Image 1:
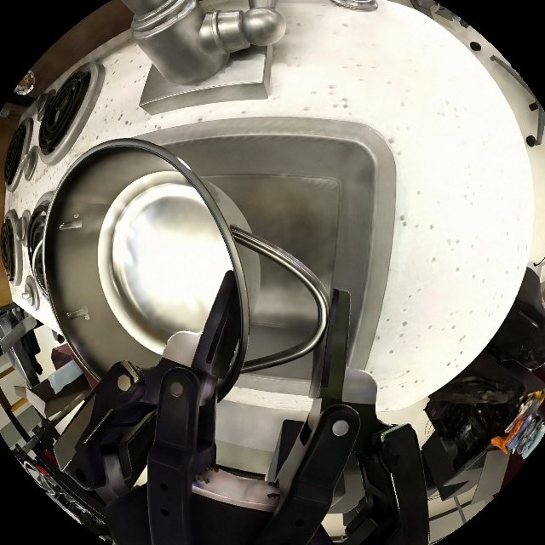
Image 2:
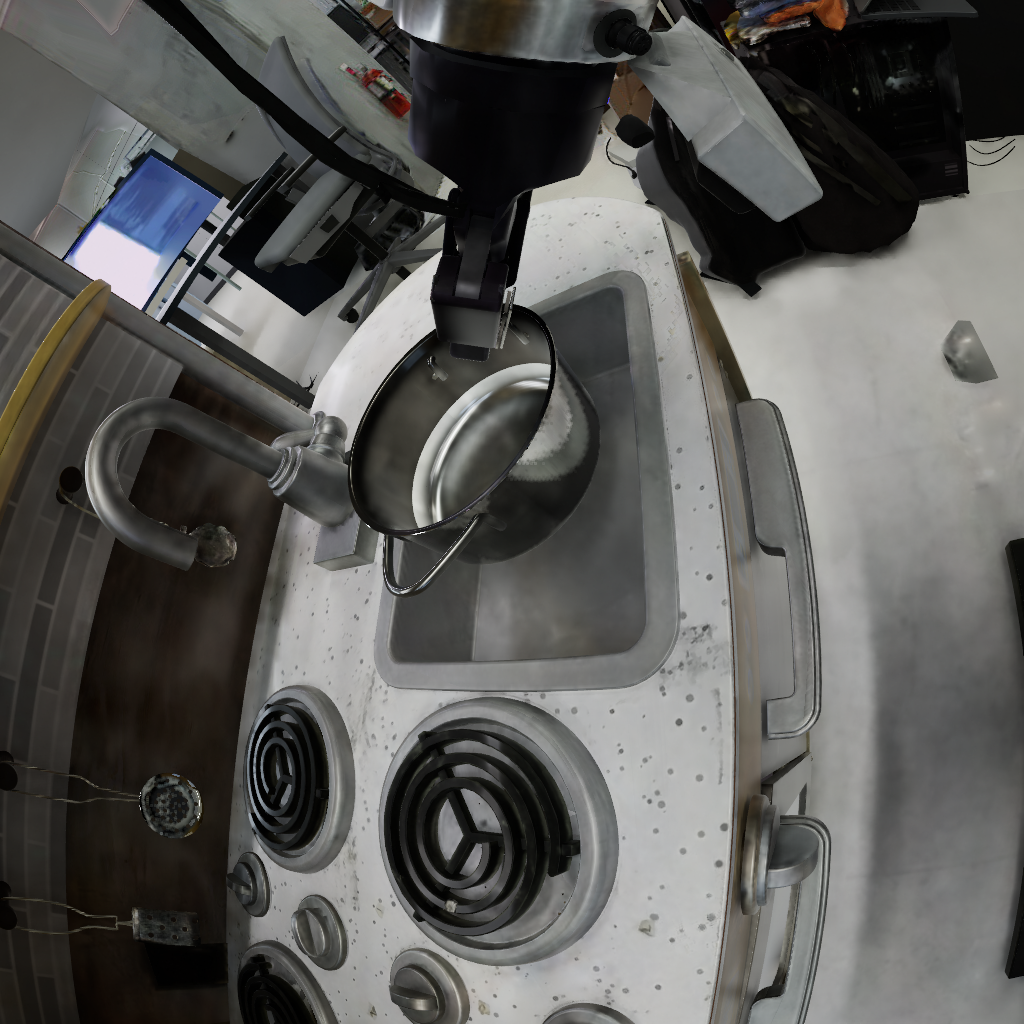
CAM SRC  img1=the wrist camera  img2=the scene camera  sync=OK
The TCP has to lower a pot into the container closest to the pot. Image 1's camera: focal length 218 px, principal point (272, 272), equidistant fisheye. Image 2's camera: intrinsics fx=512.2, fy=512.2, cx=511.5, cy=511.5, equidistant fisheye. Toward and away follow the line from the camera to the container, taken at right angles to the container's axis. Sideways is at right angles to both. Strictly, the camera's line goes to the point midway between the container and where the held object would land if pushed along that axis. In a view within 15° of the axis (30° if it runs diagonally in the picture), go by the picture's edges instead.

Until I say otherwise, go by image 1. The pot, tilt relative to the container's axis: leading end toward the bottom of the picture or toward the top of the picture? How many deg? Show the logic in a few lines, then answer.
Leading end at (173, 268)
50 mm back along its center line: (118, 291)
If it were straight, that would be at (118, 288)
The difference has a component of 3.0 px toward the bottom of the picture
At about 2.18 px/mm, that's 3.0 / 2.18 = 1.4 mm
Its rear end leans asin(1.4 / 50) = 2° that way, so its leading end points toward the top of the picture
Final answer: 2° up

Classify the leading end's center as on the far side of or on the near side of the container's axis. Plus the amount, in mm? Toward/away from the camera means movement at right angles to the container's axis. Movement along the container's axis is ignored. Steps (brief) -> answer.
Image 1: leading end at (173, 268), container at (185, 260)
Image 2: leading end at (510, 467), container at (507, 461)
Let g be the gap along the axis, d the offset away from image 1's camera, and s the offset downward in image 1
s ≈ 2.4 mm
In image 1 it looks 9.5 mm out along the axis: 0.52 g + 0.86 d - 0.01 s = 9.5
In image 2 it looks -3.1 mm out along the axis: 0.74 g - 0.6 d - 0.3 s = -3.1
Solving: g = 3.9 mm, d = 8.7 mm
Final answer: 8.7 mm to the far side

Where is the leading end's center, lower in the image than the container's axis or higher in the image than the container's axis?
Lower

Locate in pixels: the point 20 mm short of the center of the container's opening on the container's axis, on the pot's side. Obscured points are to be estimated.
(168, 265)

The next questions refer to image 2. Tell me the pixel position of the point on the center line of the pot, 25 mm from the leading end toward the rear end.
(483, 445)

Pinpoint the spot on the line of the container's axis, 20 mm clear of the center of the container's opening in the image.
(486, 444)

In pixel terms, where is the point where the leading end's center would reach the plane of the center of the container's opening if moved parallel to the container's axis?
(514, 470)

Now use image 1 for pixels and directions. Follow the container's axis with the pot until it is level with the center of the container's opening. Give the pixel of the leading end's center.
(176, 267)
